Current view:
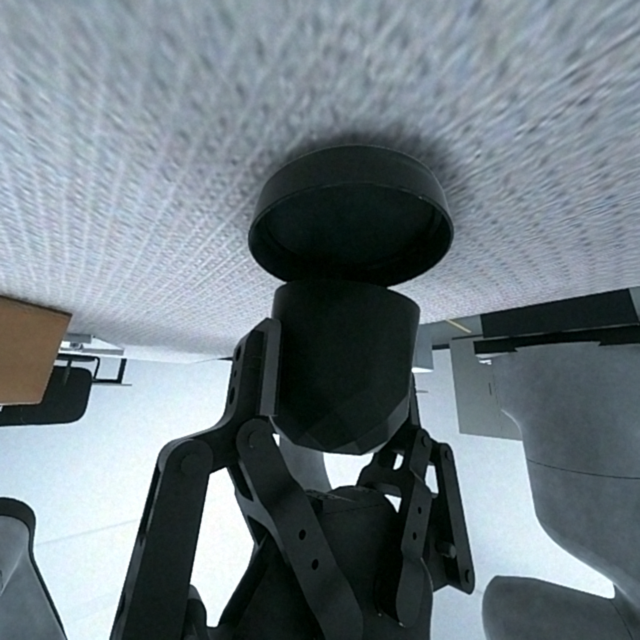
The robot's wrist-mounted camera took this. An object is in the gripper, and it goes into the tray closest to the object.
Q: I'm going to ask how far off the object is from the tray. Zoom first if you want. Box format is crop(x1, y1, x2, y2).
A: crop(200, 110, 590, 500)
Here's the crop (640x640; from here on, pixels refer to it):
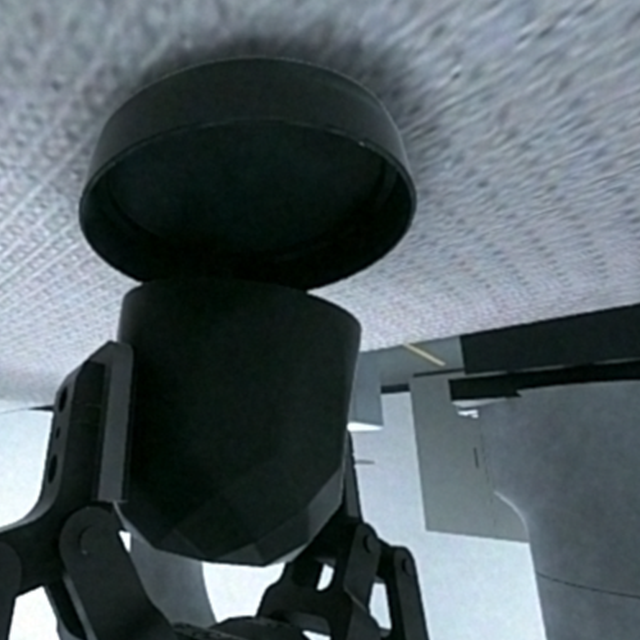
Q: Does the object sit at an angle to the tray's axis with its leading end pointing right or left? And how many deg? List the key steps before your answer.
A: Leading end at (237, 323)
50 mm back along its center line: (215, 486)
If it were straight, that would be at (238, 488)
The difference has a component of 22.3 px left
At about 3.45 px/mm, that's 22.3 / 3.45 = 6.5 mm
Its tail end leans asin(6.5 / 50) = 7° that way, so its leading end points right
So: Right, 7°
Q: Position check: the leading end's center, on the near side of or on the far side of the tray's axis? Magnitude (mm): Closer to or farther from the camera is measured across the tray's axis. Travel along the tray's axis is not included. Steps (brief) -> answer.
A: Leading end at (237, 323), tray at (240, 240)
Gap along the axis ≈ 12.2 mm
Pushed straight in, it lands at (237, 288)
Its miss has a component of 47.0 px to the far side
Scale that way ≈ 1.53 px/mm
Offset = 47.0 / 1.53 = 30.7 mm
So: Far side, 30.7 mm
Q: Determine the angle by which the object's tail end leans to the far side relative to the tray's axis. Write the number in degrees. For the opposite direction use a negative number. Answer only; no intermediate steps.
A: 2
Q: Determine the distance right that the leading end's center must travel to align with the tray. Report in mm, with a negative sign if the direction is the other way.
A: 1.0
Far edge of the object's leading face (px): (238, 350)
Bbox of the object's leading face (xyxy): [122, 276, 361, 353]
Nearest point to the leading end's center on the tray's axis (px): (241, 284)
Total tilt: 8°
